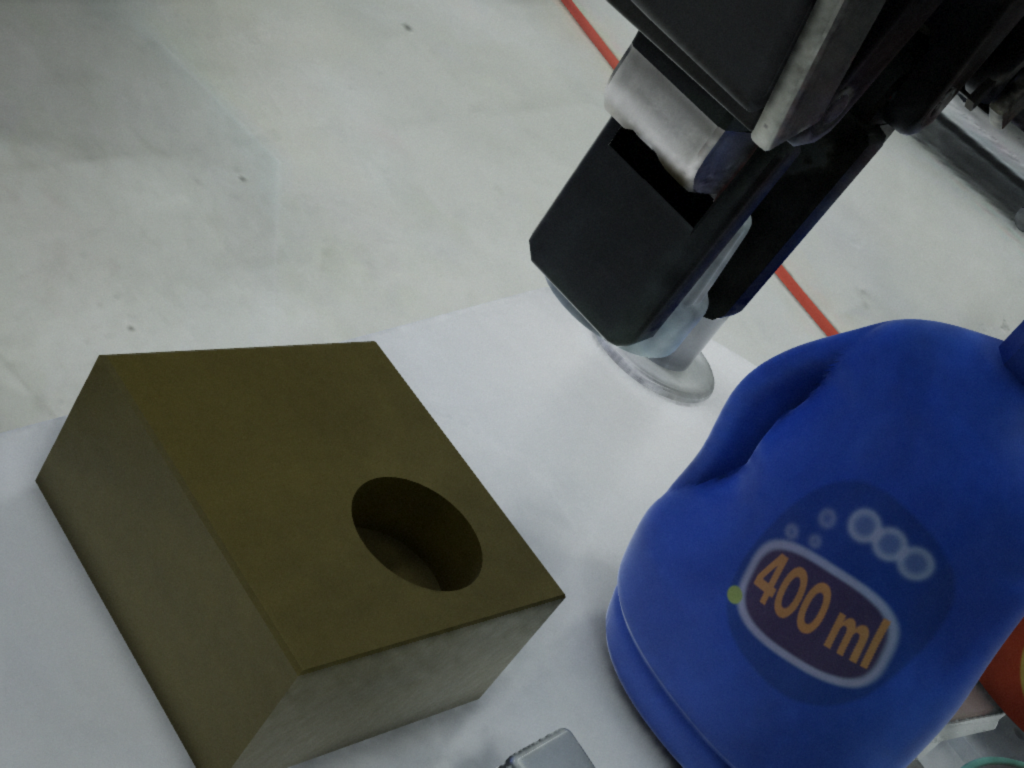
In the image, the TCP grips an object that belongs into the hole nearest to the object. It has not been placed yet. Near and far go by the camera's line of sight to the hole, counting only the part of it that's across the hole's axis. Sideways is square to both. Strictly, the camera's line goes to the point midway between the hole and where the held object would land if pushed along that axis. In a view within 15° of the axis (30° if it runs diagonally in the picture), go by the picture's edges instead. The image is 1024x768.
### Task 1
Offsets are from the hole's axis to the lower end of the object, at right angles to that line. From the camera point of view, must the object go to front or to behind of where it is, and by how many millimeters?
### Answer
To behind, 5.4 mm
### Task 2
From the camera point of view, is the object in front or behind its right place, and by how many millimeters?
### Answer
In front, 5.4 mm
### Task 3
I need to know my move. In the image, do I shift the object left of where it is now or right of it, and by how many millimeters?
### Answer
Left of it, 2.6 mm
